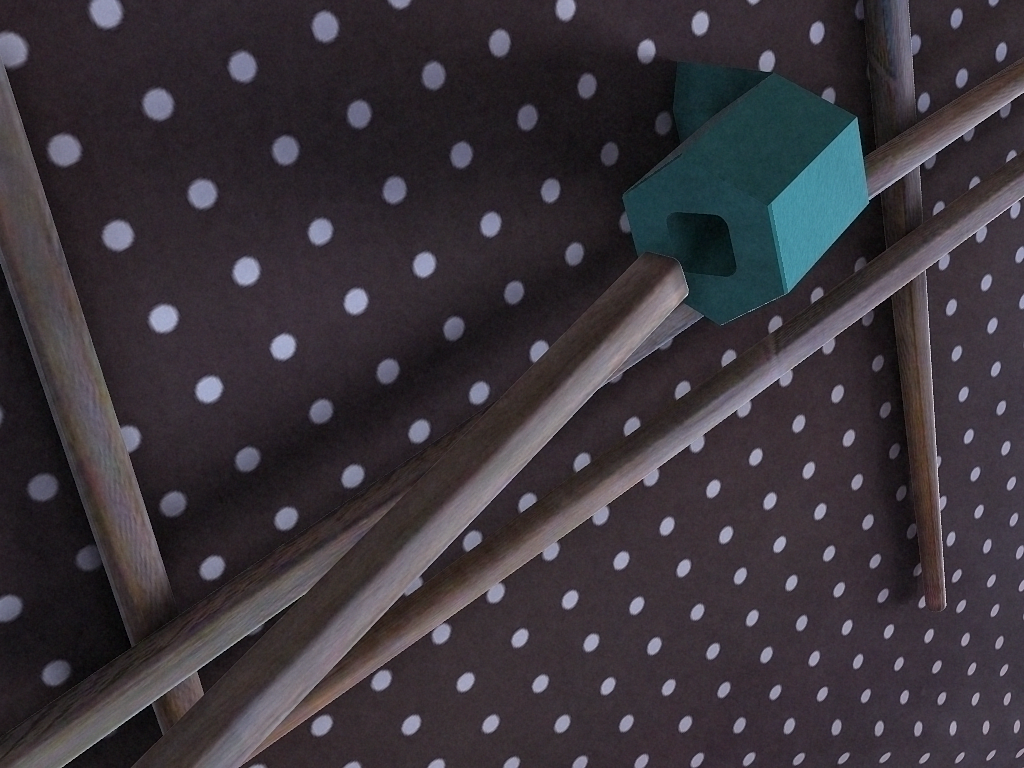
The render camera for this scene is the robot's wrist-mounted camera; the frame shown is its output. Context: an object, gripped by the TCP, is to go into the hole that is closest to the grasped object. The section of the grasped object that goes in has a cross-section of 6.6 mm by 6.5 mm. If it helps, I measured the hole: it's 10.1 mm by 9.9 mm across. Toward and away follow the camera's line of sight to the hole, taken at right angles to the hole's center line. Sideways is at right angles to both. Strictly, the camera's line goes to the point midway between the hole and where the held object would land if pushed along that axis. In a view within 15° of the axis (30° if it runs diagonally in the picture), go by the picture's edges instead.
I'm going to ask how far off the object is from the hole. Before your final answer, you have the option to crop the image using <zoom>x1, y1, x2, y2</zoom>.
<zoom>510, 130, 800, 420</zoom>
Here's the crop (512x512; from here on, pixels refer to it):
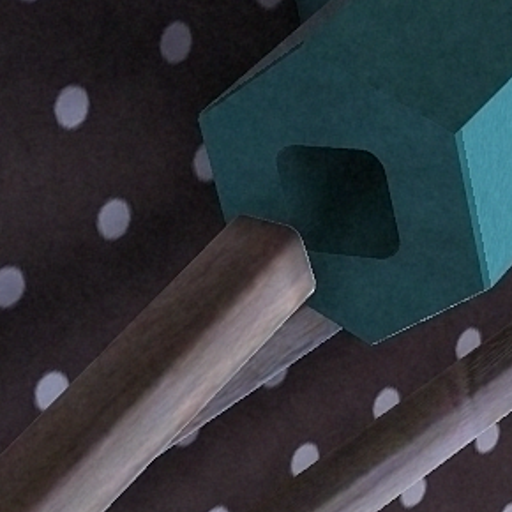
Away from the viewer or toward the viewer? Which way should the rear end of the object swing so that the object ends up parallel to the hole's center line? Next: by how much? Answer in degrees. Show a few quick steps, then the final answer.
If it were straight, the object would be seen about 47° from end-on
It's seen about 57° from end-on
Its rear end leans 57 - 47 = 10° away from the viewer, so its leading end points toward the viewer
So: 10 degrees toward
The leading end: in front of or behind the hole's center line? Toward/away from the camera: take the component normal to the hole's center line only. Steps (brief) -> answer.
Leading end at (278, 249), hole at (337, 202)
Gap along the axis ≈ 11.1 mm
Pushed straight in, it lands at (354, 176)
Its miss has a component of 30.0 px toward the viewer
Scale that way ≈ 9.32 px/mm
Offset = 30.0 / 9.32 = 3.2 mm
So: in front
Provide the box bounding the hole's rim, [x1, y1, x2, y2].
[271, 143, 404, 261]
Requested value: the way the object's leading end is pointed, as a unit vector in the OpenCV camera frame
[0.65, -0.65, 0.40]
